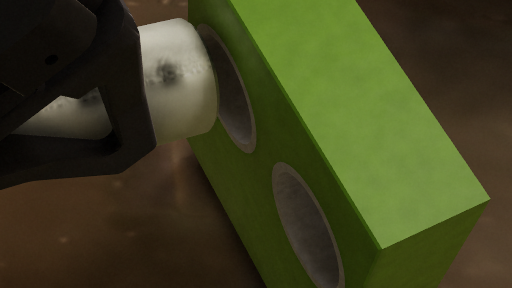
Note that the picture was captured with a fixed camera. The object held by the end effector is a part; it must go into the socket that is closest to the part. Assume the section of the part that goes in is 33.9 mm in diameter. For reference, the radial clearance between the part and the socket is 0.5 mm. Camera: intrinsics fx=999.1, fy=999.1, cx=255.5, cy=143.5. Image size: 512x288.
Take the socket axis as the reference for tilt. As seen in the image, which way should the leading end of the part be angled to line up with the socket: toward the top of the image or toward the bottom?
top
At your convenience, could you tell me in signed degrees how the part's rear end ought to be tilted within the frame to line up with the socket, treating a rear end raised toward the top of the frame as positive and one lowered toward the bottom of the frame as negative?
-6°
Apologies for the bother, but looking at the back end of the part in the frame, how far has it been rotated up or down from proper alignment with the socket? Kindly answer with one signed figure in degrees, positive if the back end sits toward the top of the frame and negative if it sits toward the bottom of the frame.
+6°
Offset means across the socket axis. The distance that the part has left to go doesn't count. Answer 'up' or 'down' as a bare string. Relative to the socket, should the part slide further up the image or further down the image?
down
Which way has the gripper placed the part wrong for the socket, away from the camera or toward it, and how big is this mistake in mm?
Toward the camera, 2 mm.
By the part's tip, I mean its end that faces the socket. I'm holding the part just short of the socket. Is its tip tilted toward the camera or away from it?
Away from the camera.
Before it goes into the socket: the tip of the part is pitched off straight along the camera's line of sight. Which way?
Away from the lens
